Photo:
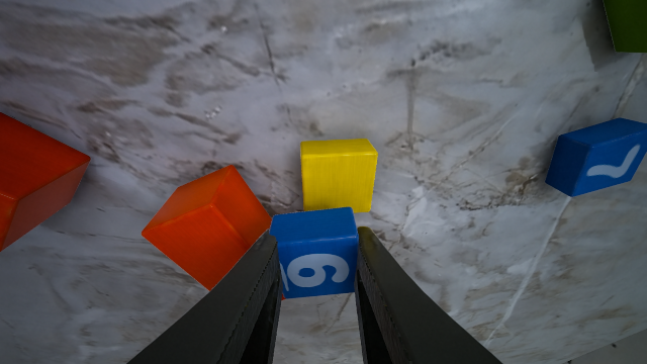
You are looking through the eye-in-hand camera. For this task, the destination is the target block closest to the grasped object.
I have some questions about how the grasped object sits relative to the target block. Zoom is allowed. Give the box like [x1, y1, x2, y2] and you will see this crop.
[220, 90, 420, 290]
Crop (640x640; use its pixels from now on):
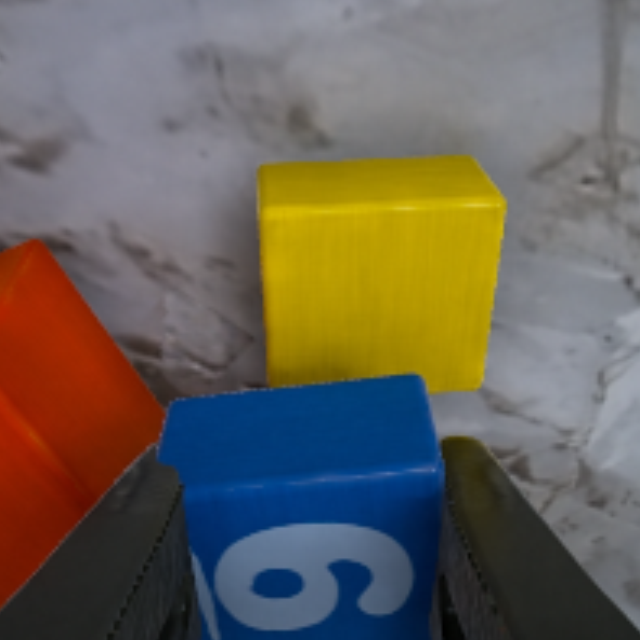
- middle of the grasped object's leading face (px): (311, 472)
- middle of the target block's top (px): (382, 311)
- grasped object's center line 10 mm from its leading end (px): (311, 541)
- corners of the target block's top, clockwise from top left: (257, 211), (511, 199), (484, 392), (270, 408)
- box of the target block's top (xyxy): [257, 199, 511, 408]
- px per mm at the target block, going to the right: 8.2
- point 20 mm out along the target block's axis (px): (415, 419)
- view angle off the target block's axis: 34°
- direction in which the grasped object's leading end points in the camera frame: [-0.03, -0.52, 0.85]
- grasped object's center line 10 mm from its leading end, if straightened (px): (319, 541)
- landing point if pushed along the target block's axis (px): (304, 406)
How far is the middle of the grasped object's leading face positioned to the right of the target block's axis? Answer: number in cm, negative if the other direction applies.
-1.2
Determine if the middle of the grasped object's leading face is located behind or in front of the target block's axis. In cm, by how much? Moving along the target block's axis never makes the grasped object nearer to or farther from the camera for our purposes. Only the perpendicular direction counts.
1.3 cm behind
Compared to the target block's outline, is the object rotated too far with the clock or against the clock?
against
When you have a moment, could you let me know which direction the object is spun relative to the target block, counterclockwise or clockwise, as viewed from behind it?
Counterclockwise
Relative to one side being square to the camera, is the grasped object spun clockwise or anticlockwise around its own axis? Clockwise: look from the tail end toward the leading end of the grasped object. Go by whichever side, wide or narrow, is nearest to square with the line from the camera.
anticlockwise
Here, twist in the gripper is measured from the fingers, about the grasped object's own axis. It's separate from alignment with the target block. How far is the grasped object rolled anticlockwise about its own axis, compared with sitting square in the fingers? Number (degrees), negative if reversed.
+7
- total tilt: 5°
